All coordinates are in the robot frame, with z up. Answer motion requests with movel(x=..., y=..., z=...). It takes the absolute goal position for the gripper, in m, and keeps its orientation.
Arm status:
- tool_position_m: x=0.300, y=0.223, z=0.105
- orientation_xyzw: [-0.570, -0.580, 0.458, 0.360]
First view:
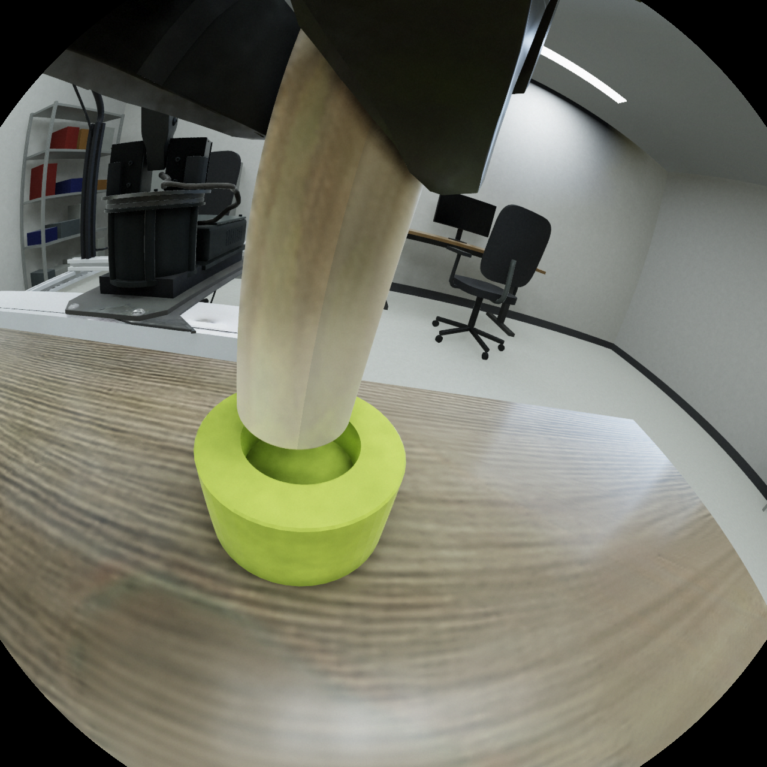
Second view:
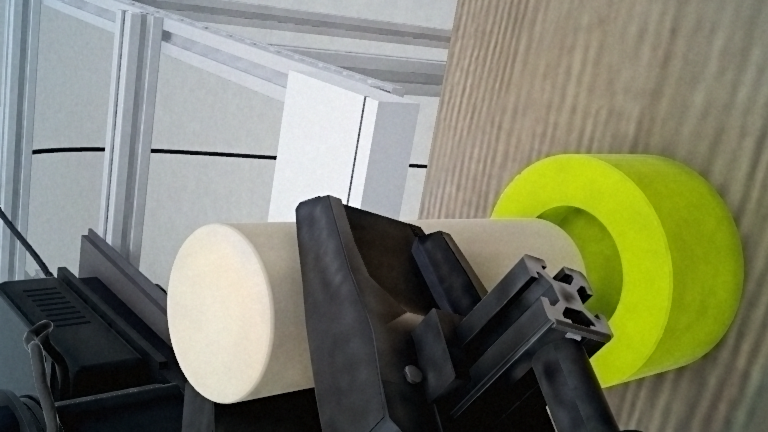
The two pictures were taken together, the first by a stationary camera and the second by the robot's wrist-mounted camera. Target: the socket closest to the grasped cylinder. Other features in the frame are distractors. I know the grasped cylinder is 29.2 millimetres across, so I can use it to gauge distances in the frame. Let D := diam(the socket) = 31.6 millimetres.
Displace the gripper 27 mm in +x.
movel(x=0.327, y=0.223, z=0.105)
